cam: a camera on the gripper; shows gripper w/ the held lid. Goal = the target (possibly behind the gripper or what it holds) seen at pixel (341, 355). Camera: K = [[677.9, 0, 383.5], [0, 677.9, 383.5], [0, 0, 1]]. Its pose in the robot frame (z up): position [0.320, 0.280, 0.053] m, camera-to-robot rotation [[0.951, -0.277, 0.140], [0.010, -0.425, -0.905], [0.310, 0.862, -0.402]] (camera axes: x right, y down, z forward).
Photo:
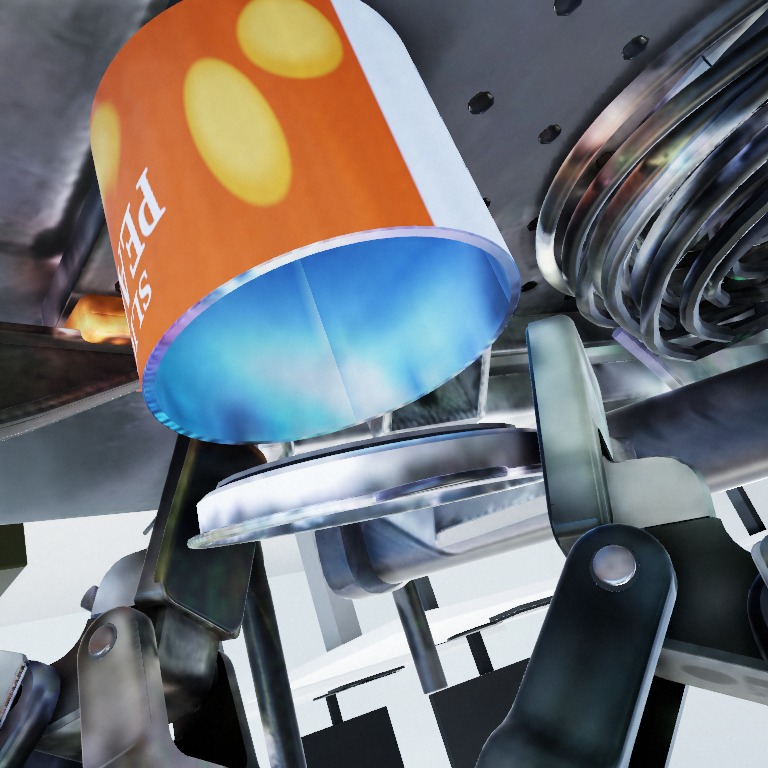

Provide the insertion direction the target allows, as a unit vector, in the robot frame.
[0.00, 0.00, -1.00]

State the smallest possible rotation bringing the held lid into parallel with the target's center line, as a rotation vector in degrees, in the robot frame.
[-12, 6, 0]

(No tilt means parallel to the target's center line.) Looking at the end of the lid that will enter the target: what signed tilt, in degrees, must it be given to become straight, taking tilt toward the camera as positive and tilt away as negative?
-11°

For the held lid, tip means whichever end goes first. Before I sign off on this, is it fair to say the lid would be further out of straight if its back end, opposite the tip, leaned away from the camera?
Yes

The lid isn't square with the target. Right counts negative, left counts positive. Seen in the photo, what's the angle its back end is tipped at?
7°

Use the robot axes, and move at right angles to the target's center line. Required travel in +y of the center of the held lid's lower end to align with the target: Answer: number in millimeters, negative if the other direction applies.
12

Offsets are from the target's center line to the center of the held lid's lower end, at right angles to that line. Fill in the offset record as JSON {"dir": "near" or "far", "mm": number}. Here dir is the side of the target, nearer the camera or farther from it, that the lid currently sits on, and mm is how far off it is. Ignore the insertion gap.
{"dir": "far", "mm": 12}

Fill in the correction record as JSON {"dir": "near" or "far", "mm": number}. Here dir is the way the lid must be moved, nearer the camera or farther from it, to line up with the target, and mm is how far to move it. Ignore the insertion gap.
{"dir": "near", "mm": 12}
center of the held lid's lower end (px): (368, 460)
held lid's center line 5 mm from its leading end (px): (374, 488)
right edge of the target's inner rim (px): (511, 299)
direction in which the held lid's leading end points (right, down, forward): [-0.20, -0.96, 0.22]
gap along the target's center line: 15 mm
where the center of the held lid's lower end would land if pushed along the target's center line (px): (344, 386)
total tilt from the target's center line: 14°
